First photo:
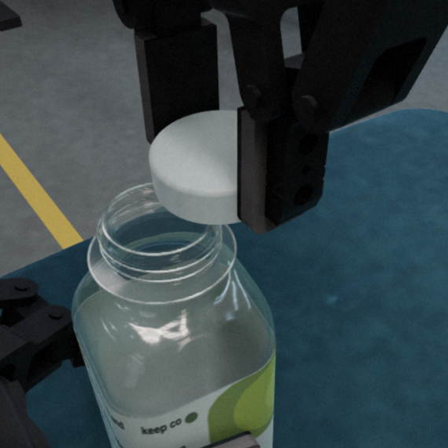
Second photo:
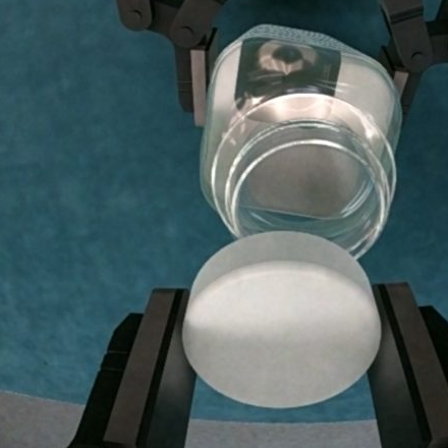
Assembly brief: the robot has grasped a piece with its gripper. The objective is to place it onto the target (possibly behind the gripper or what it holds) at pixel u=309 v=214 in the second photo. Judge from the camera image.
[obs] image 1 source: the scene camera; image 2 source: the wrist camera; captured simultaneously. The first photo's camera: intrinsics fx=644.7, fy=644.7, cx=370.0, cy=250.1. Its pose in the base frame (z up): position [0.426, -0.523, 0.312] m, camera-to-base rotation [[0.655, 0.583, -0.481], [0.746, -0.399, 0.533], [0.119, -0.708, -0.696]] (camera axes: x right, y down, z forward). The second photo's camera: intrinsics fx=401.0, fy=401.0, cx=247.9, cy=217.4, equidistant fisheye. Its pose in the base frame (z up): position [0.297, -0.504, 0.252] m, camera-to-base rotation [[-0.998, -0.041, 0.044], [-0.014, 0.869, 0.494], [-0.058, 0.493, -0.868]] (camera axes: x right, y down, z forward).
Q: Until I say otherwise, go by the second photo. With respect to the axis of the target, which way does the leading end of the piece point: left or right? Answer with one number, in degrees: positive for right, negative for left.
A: -1
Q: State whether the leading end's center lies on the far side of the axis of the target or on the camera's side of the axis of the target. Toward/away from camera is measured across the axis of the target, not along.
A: far side
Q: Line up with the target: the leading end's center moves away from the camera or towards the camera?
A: towards
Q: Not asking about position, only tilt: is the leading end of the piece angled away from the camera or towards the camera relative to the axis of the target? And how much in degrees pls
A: away, 4 deg
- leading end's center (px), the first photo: (222, 179)
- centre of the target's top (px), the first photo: (158, 215)
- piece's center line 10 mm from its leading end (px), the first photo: (218, 152)
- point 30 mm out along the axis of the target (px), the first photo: (146, 130)
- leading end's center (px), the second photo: (281, 311)
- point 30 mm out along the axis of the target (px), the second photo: (323, 316)
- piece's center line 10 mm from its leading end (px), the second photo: (282, 344)
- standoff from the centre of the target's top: 8.7 mm
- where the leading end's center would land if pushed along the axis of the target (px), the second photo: (281, 285)
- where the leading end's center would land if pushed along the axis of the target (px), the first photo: (223, 201)
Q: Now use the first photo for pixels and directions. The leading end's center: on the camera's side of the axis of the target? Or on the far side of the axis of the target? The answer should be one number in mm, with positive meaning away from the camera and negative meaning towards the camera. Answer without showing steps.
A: 4.4
